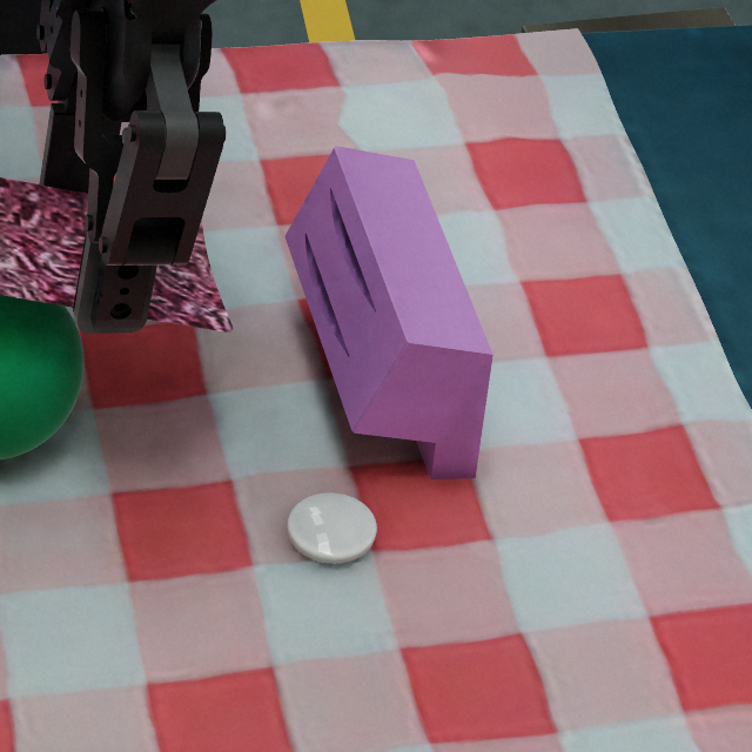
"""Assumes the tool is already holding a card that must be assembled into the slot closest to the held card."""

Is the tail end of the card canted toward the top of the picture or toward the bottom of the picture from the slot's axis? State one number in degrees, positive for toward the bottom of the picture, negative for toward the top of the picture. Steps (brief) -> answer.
Leading end at (215, 275)
50 mm back along its center line: (73, 251)
If it were straight, that would be at (73, 254)
The difference has a component of 3.6 px toward the top of the picture
At about 3.15 px/mm, that's 3.6 / 3.15 = 1.1 mm
Its tail end leans asin(1.1 / 50) = 1° that way, so its leading end points toward the bottom of the picture
Final answer: -1

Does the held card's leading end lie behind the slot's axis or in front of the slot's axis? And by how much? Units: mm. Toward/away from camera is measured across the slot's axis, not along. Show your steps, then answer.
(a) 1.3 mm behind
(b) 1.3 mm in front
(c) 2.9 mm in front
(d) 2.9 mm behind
Leading end at (215, 275), slot at (323, 299)
Gap along the axis ≈ 41.8 mm
Pushed straight in, it lands at (328, 292)
Its miss has a component of 4.0 px toward the viewer
Scale that way ≈ 1.37 px/mm
Offset = 4.0 / 1.37 = 2.9 mm
Final answer: c
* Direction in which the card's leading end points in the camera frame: [0.87, 0.14, 0.47]
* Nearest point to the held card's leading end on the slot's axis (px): (211, 282)
